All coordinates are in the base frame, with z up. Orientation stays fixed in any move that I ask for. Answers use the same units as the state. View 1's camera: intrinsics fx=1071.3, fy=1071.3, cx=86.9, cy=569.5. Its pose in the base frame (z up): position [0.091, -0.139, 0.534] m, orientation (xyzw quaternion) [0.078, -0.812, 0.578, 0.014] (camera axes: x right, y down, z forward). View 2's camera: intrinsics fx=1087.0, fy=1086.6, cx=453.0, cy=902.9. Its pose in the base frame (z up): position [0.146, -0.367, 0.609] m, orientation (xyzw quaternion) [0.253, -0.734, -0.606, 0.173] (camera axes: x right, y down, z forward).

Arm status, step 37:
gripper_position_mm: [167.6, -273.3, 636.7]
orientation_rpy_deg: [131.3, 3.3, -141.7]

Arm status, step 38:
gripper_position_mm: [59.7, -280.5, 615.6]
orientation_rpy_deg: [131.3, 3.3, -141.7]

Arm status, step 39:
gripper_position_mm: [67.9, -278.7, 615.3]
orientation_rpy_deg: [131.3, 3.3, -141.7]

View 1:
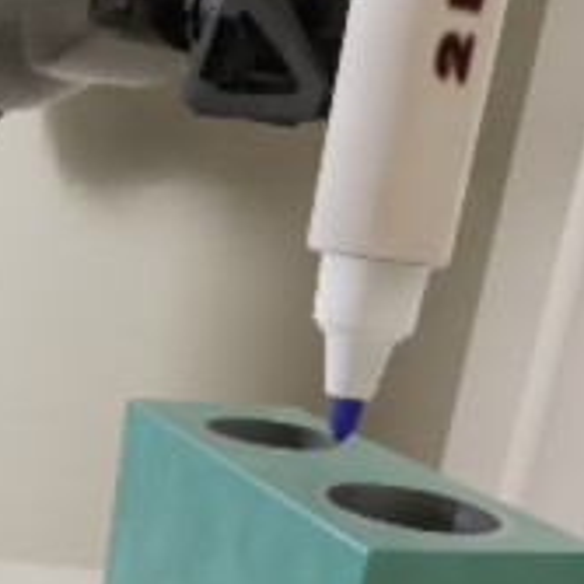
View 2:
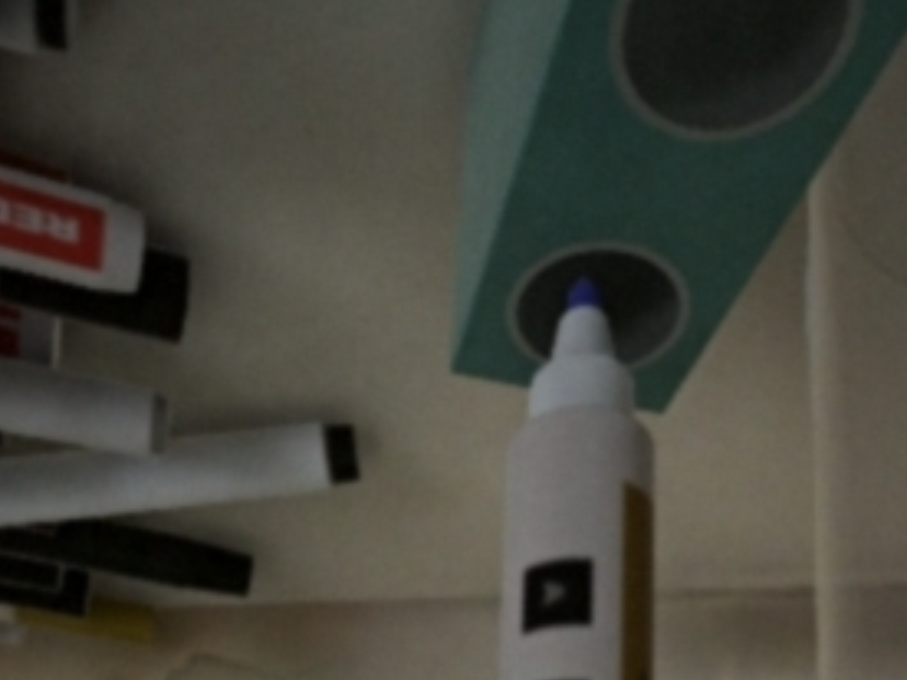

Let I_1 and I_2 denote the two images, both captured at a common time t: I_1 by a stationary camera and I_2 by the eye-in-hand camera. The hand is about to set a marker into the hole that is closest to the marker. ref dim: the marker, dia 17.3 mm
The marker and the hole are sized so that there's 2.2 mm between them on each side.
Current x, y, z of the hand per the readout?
[67.9, -278.7, 615.3]
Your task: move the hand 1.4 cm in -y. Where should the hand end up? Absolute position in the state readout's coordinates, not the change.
[67.9, -292.7, 615.3]
